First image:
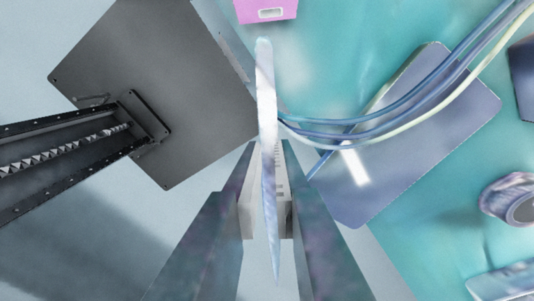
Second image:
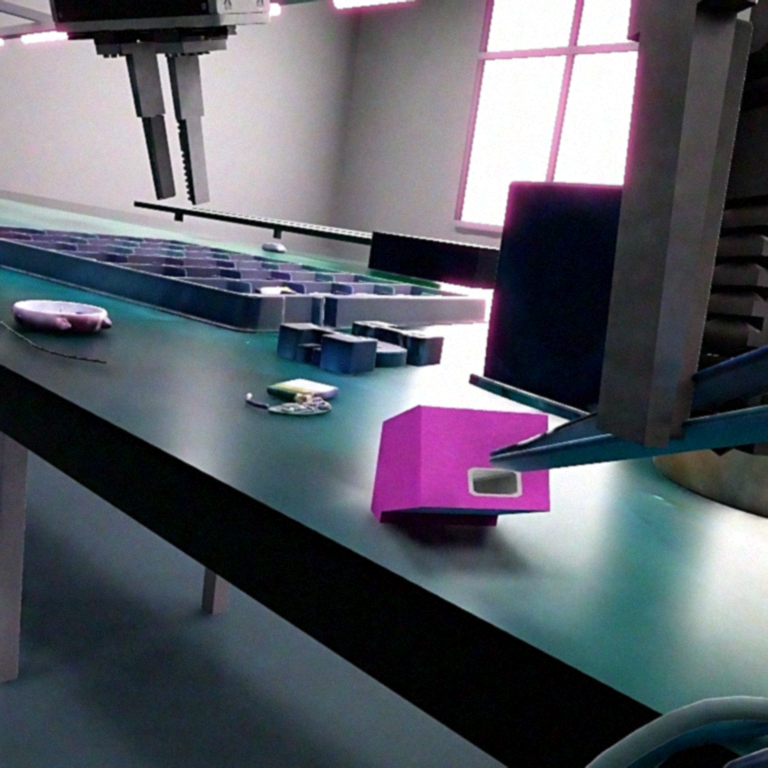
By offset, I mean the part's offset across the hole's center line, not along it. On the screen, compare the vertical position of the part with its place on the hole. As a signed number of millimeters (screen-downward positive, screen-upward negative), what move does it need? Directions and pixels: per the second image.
+4.1 mm

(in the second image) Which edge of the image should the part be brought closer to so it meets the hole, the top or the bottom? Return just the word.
bottom

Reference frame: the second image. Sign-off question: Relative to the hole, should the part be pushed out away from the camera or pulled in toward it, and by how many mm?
Out away from the camera, 4.2 mm

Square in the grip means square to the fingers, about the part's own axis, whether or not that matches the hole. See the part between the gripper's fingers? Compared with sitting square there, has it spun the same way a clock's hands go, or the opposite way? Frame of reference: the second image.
It has spun the same way as a clock's hands, by 9°.

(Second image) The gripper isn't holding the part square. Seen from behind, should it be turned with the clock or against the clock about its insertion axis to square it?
It should be turned against the clock.

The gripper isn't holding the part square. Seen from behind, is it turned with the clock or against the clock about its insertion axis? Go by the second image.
It's turned with the clock.

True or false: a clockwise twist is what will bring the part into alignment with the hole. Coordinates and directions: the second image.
False
